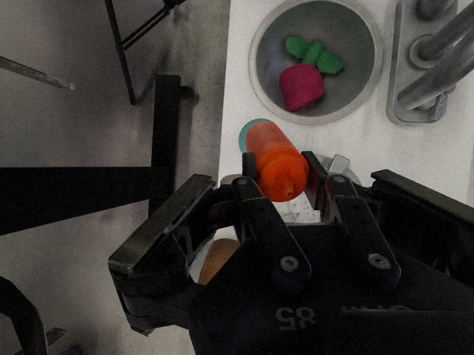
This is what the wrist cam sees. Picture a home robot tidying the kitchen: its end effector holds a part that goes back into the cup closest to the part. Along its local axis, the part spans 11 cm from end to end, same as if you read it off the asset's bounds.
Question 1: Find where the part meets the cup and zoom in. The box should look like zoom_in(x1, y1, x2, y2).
zoom_in(150, 40, 360, 250)
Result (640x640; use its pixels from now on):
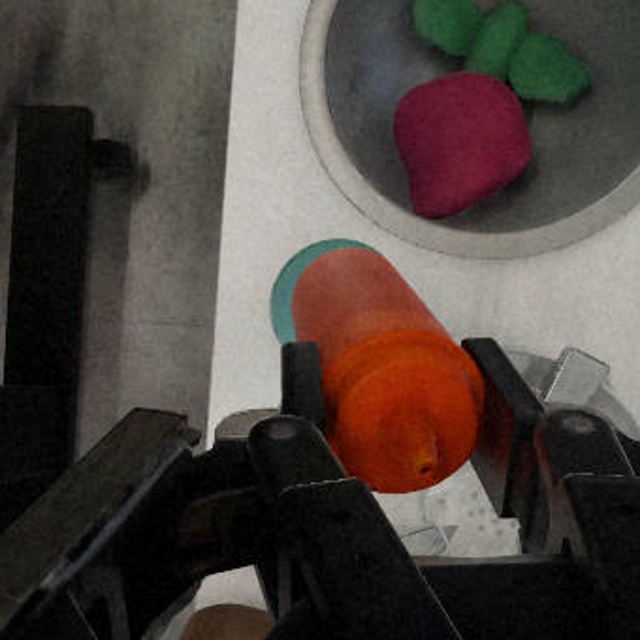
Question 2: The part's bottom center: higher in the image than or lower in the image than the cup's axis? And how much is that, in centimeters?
0.35 cm lower
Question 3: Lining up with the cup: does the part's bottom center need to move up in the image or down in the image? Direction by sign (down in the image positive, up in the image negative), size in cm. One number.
-0.35
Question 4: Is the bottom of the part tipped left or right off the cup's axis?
Left
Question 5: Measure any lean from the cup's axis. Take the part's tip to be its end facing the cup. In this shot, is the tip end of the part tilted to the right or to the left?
It's tilted to the left.
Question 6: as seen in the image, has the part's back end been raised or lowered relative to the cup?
it's been lowered.
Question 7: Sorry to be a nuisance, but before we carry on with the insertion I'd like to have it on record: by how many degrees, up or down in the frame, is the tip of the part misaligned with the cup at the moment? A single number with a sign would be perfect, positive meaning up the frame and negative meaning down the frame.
+21.3°
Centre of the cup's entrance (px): (336, 306)
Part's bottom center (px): (347, 303)
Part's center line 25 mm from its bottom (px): (359, 328)
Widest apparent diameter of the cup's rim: 131 px
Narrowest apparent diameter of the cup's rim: 127 px
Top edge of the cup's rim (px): (336, 241)
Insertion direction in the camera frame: [0.16, -0.04, 0.99]
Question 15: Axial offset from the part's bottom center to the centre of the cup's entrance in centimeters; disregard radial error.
Unclear from nearly end-on: probably 2.20 to 5.10 cm. A side view would settle it.
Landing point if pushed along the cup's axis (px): (354, 316)
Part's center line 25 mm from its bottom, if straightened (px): (342, 293)
